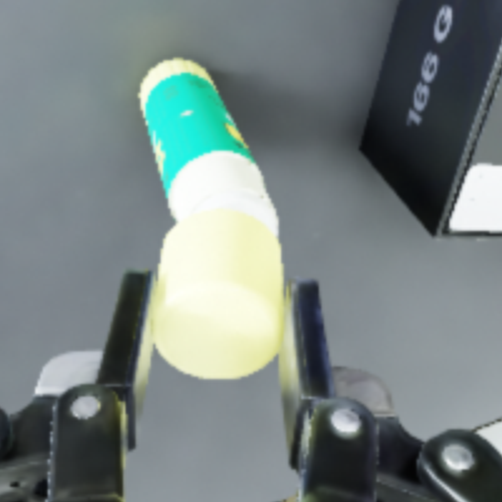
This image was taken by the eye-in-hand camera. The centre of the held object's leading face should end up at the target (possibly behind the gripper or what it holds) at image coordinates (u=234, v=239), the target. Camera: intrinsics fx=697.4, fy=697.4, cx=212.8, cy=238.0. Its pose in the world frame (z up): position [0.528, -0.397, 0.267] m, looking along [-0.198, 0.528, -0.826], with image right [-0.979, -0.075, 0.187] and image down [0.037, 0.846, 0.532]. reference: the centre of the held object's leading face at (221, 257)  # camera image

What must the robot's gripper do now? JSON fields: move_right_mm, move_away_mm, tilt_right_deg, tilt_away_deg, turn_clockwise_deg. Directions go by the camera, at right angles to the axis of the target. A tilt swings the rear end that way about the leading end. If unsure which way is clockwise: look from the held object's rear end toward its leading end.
{"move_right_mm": 4.9, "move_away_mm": 3.6, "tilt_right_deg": 14, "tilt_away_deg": 0, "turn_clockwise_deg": 0}
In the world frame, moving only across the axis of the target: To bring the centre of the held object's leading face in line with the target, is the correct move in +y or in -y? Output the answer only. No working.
+y
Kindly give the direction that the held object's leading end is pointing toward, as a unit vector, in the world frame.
[-0.22, -0.09, -0.97]
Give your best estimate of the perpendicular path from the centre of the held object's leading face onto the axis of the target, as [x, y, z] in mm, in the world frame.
[-5.9, 1.5, 0.0]
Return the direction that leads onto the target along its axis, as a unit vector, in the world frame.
[0.00, 0.00, -1.00]
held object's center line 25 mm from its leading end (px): (217, 323)
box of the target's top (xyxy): [189, 200, 278, 276]
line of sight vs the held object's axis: 38 degrees
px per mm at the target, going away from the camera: 3.0
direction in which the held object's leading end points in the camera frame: [0.04, -0.60, 0.80]
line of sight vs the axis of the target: 35 degrees
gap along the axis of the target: 10.5 mm
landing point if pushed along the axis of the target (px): (214, 235)
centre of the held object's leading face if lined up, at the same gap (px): (243, 260)
